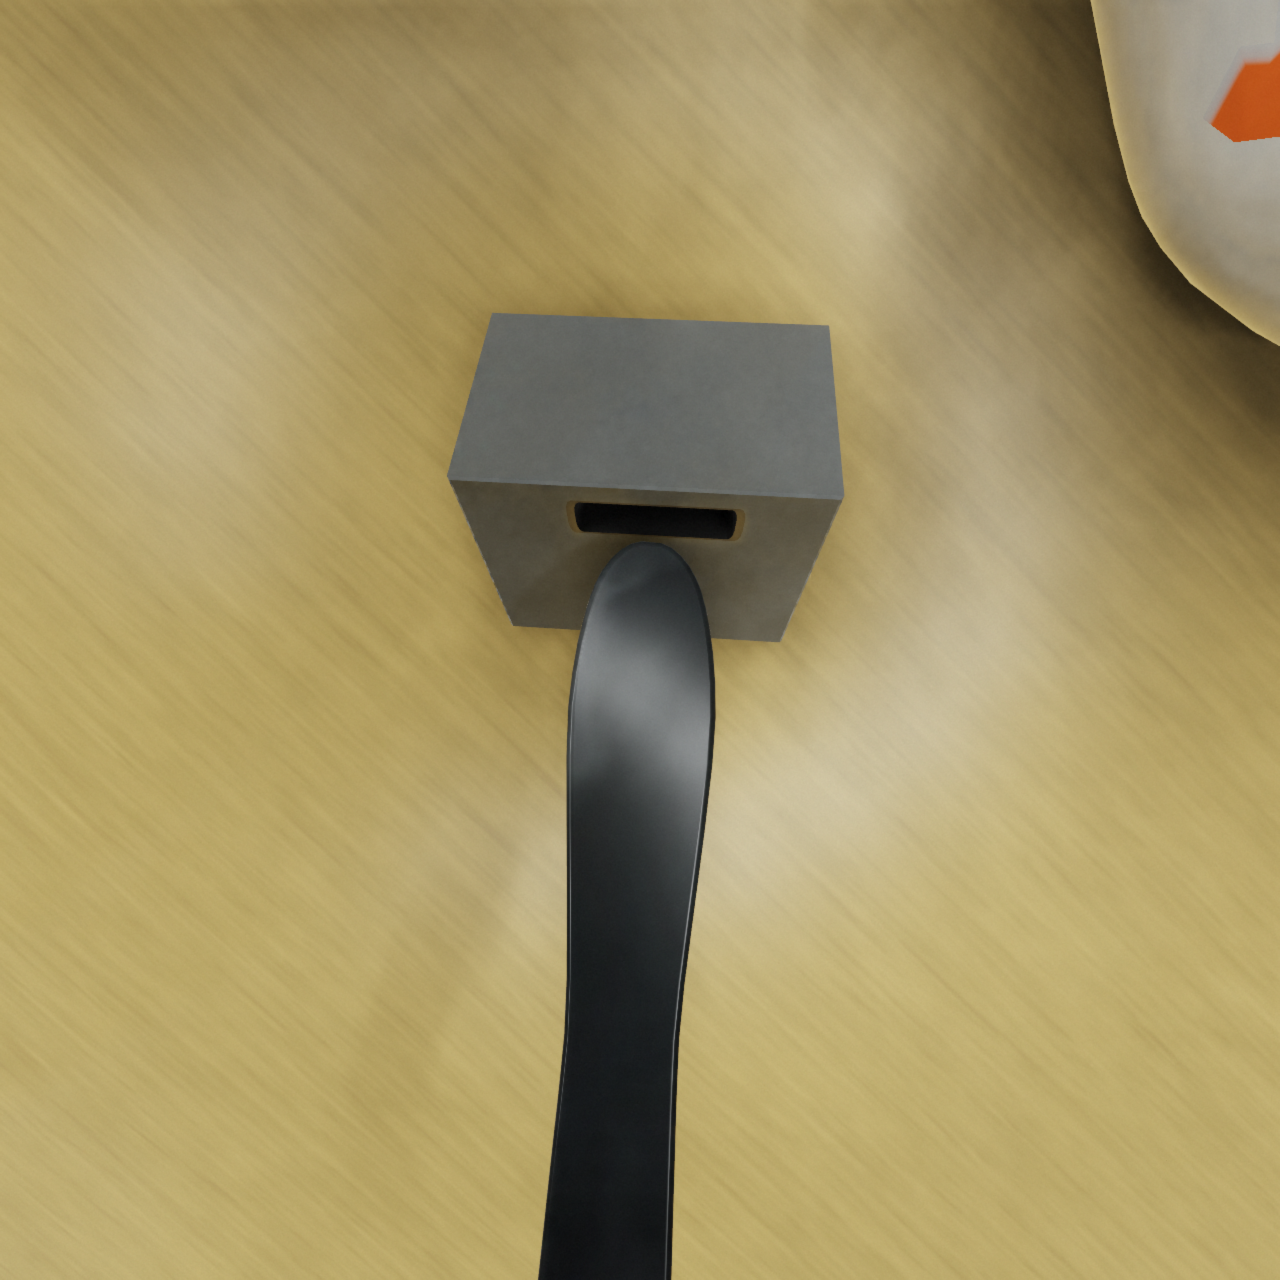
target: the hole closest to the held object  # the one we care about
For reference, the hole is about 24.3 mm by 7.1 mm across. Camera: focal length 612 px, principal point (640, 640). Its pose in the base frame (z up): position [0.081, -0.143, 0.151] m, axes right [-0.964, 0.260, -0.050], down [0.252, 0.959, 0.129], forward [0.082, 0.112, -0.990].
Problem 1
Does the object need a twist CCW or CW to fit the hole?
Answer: It needs a 7° twist CCW.

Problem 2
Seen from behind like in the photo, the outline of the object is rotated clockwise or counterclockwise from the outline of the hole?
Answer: clockwise

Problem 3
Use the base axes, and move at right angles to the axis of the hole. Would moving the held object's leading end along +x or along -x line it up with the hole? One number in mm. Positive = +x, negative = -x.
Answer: 0

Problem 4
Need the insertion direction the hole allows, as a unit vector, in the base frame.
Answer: [-0.26, -0.79, -0.56]

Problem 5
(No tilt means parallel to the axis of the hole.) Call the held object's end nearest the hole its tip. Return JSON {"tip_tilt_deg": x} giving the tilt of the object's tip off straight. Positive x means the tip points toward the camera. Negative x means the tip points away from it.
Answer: {"tip_tilt_deg": 9}

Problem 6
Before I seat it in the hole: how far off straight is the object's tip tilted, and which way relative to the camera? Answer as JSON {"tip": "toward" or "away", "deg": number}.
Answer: {"tip": "toward", "deg": 9}

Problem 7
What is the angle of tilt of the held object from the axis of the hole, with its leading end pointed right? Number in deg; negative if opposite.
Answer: -1

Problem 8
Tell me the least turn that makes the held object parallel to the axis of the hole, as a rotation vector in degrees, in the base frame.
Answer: [9, -3, -1]
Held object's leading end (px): (651, 543)
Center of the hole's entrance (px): (654, 521)
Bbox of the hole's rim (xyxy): [572, 502, 738, 539]
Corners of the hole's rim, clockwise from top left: (572, 502), (738, 510), (732, 539), (577, 531)
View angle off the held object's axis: 64 deg
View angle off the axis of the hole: 53 deg
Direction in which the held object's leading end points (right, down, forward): [0.06, -0.95, 0.29]

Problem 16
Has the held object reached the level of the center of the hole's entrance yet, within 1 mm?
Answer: No
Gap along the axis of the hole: 4 mm
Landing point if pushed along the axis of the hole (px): (653, 519)
